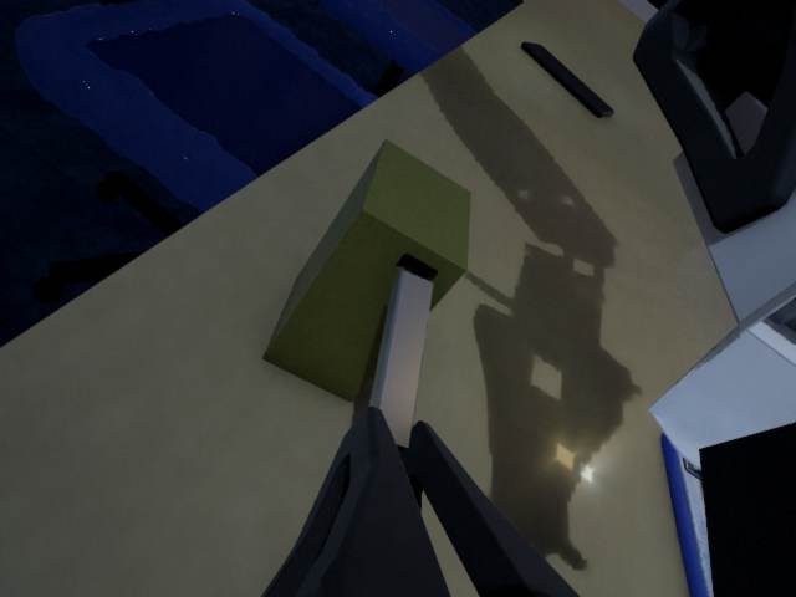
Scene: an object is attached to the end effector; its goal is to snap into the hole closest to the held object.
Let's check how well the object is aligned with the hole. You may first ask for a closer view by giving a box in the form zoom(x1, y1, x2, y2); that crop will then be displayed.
zoom(320, 200, 520, 400)
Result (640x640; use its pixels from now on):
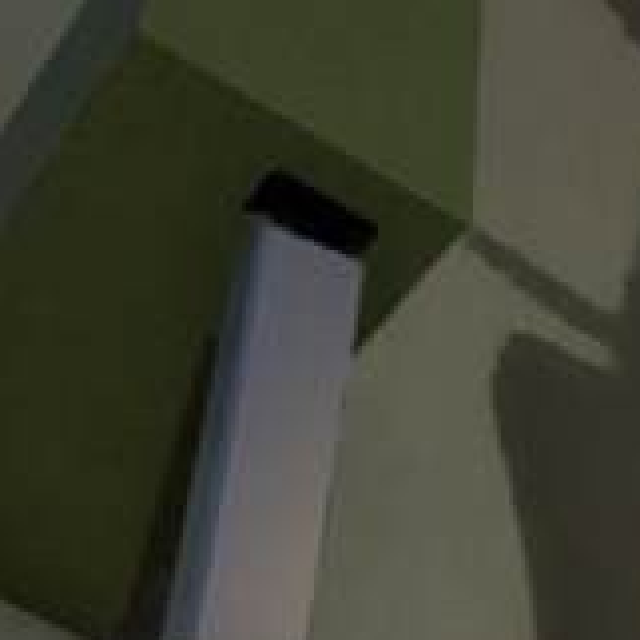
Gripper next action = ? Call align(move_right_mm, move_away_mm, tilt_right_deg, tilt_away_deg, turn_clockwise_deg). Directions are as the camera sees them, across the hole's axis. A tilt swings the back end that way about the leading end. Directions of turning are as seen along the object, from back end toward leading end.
align(0.1, 0.3, 0, -20, 1)
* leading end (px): [302, 257]
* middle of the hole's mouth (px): [309, 221]
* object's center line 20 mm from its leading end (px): [272, 436]
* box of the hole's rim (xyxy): [235, 165, 383, 276]
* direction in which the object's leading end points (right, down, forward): [0.15, -0.84, 0.52]
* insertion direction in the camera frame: [0.12, -0.61, 0.78]
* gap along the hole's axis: 6.5 mm
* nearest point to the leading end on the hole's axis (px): [303, 259]
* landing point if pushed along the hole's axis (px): [308, 219]
